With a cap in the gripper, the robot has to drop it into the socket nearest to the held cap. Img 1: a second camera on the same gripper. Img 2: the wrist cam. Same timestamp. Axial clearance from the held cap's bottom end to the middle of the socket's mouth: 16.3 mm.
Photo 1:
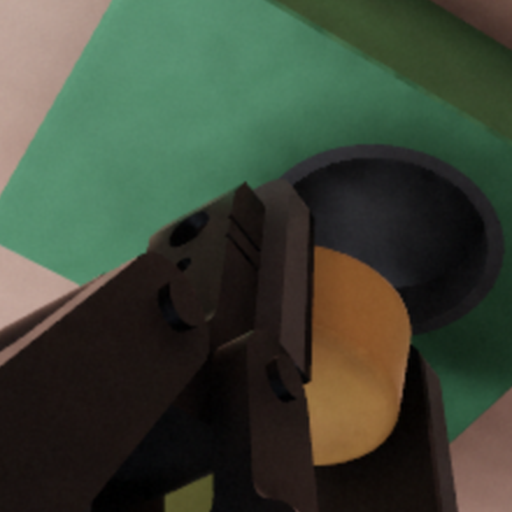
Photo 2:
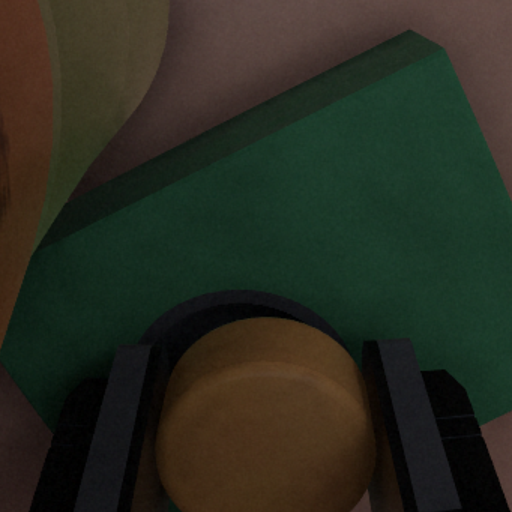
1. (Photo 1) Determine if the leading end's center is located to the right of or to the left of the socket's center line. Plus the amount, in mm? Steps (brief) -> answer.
Leading end at (310, 315), socket at (377, 246)
Gap along the axis ≈ 16.3 mm
Pushed straight in, it lands at (322, 245)
Its miss has a component of 55.2 px left
Scale that way ≈ 6.1 px/mm
Offset = 55.2 / 6.1 = 9.0 mm
Answer: 9.0 mm left
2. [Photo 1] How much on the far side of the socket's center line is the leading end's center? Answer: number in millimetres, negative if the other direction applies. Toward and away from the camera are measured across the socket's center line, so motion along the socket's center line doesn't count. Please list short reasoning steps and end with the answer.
Photo 1: leading end at (310, 315), socket at (377, 246)
Photo 2: leading end at (266, 405), socket at (241, 392)
Let g be the gap along the axis, d the offset away from photo 1's camera, and s the offset to the right in photo 1
s ≈ -9.0 mm
In photo 1 it looks 11.4 mm out along the axis: 0.65 g + 0.76 d + 0.03 s = 11.4
In photo 2 it looks 1.9 mm out along the axis: 0.54 g - 0.47 d + 0.7 s = 1.9
Solving: g = 16.4 mm, d = 1.4 mm
Answer: 1.4
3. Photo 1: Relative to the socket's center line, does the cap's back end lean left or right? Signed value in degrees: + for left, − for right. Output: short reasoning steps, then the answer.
Leading end at (310, 315)
10 mm back along its center line: (297, 366)
If it were straight, that would be at (302, 363)
The difference has a component of 4.0 px left
At about 6.93 px/mm, that's 4.0 / 6.93 = 0.6 mm
Its back end leans asin(0.6 / 10) = 3° that way, so its leading end points right
Answer: 3
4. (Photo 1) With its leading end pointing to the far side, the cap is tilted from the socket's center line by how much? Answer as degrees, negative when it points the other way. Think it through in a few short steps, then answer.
If it were straight, the cap would be seen about 44° from end-on
It's seen about 48° from end-on
Its back end leans 48 - 44 = 4° to the far side, so its leading end points to the near side
Answer: -4
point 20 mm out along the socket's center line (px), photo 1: (368, 334)
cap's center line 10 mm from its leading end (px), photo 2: (266, 439)
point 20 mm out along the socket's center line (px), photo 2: (239, 461)
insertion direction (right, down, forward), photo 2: [-0.05, -0.24, 0.97]
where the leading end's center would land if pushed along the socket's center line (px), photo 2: (265, 353)
